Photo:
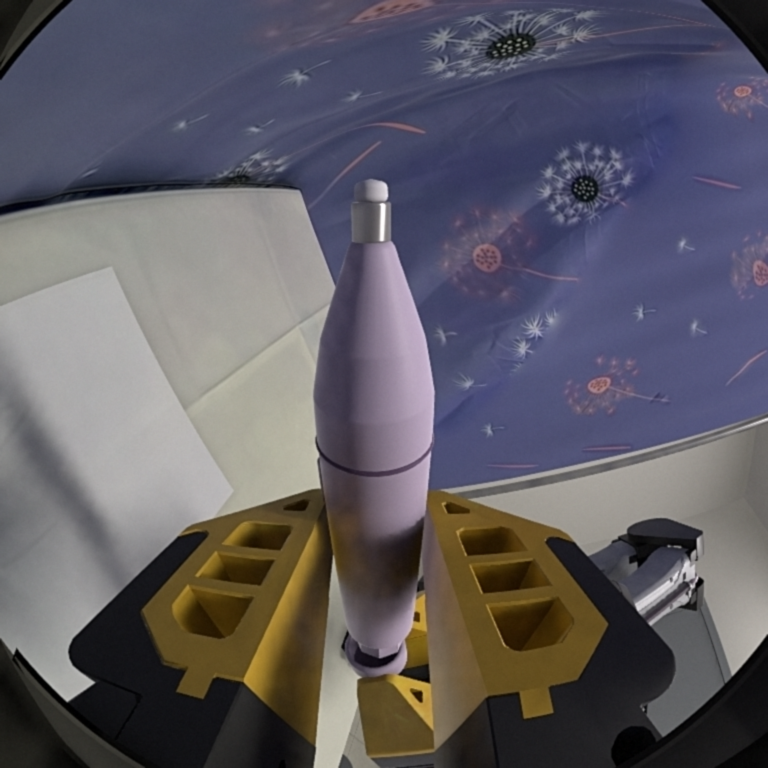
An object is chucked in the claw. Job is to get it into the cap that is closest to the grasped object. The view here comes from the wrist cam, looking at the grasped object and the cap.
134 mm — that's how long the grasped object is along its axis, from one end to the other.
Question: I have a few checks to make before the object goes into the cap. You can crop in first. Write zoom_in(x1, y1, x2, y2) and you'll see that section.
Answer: zoom_in(310, 530, 470, 690)
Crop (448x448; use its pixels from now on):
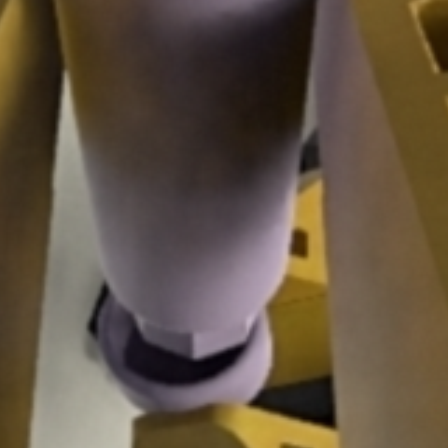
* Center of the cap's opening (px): (180, 322)
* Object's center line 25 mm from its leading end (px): (192, 210)
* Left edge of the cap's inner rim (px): (108, 340)
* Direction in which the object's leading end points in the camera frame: [0.00, 0.88, 0.48]
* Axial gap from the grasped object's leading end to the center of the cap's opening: 1.8 mm
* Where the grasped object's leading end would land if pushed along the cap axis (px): (197, 305)
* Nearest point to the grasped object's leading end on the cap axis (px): (178, 317)
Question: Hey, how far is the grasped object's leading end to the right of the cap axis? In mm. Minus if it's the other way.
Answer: 2.7
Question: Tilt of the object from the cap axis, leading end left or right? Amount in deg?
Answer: 5° left
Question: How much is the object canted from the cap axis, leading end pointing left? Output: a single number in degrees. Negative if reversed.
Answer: 5
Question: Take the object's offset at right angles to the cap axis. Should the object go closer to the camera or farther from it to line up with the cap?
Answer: Closer
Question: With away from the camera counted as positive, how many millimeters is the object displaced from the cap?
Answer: 1.8 mm
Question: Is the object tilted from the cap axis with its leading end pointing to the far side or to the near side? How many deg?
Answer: 3° to the far side
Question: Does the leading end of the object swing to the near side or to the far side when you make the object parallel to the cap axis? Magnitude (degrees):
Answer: 3° to the near side
